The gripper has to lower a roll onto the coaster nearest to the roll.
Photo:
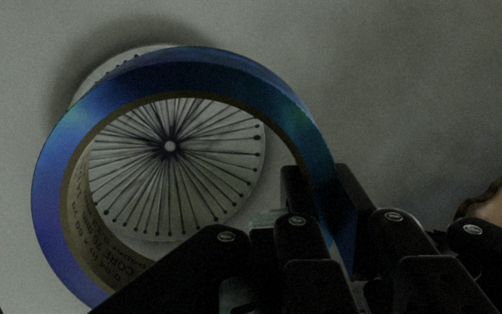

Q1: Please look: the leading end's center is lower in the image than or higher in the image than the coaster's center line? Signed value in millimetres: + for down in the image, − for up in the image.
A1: -3
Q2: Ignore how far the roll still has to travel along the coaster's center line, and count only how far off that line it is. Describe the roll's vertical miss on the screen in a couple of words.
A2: Too far up
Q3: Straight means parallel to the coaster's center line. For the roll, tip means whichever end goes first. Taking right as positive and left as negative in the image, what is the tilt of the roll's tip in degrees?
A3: 2.5°
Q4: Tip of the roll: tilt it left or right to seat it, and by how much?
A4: Left by 2.5°
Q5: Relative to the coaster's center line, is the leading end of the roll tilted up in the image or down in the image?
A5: up
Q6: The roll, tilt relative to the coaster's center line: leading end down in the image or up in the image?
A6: up
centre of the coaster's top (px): [165, 145]
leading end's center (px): [193, 178]
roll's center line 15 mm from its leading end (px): [190, 198]
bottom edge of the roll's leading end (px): [197, 291]
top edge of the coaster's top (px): [162, 42]
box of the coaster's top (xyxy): [60, 43, 263, 242]
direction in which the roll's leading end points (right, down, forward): [-0.06, -0.30, 0.95]
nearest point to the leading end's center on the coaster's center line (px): [149, 188]
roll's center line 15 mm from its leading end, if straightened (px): [192, 191]
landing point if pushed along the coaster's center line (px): [196, 138]
